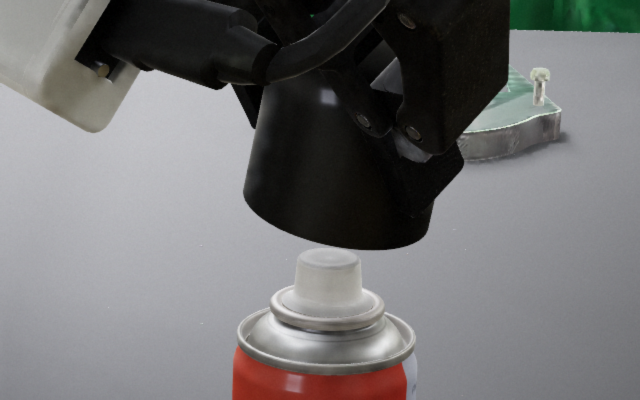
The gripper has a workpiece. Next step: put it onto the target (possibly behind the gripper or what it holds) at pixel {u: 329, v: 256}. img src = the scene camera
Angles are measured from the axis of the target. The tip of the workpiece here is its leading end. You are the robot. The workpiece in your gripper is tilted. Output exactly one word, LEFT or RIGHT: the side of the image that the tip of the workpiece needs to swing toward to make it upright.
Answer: RIGHT
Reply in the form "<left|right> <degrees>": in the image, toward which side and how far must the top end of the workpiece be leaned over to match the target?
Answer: left 9
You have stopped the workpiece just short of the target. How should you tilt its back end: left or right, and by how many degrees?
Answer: Left, 9°
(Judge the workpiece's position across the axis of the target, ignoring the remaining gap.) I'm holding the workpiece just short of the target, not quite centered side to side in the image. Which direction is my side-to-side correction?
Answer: Leftward.
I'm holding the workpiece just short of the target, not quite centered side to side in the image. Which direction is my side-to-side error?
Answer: Rightward.
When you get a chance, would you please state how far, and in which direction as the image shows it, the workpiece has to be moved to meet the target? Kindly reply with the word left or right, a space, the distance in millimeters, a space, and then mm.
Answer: left 1.3 mm
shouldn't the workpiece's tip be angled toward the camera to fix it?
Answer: yes
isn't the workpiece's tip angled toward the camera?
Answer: no
